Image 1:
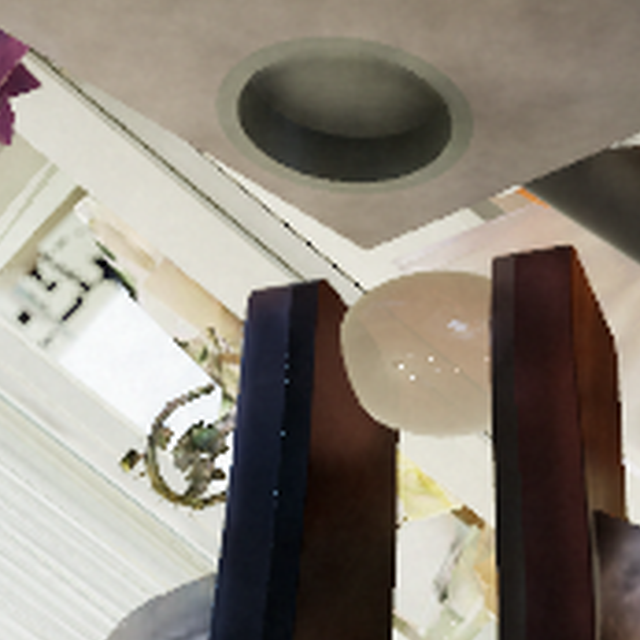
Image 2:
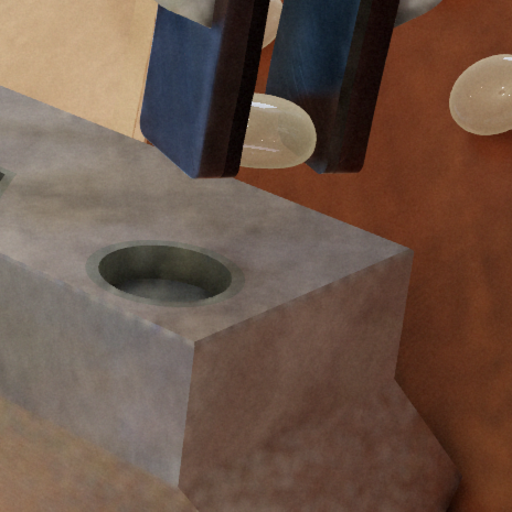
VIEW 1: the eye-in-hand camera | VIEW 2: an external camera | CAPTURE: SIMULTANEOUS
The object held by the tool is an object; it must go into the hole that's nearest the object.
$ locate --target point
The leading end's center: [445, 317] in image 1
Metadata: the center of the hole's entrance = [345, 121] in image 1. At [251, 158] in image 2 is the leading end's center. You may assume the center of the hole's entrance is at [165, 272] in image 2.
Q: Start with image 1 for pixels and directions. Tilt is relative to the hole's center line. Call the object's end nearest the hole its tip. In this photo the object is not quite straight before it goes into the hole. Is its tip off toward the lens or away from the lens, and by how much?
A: Away from the lens, 7°
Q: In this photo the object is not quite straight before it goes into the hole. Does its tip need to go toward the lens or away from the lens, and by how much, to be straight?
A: Toward the lens, 7°
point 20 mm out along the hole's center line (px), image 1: [323, 296]
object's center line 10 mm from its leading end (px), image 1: [440, 409]
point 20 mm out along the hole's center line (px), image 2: [178, 156]
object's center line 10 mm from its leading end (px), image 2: [258, 96]
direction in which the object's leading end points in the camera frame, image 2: [-0.09, 0.96, 0.26]
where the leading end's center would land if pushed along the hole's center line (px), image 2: [236, 278]
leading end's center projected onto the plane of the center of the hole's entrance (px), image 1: [458, 136]
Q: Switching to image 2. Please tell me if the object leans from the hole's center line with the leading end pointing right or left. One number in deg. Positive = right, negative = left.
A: 0
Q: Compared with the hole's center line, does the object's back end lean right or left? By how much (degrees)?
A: 0°
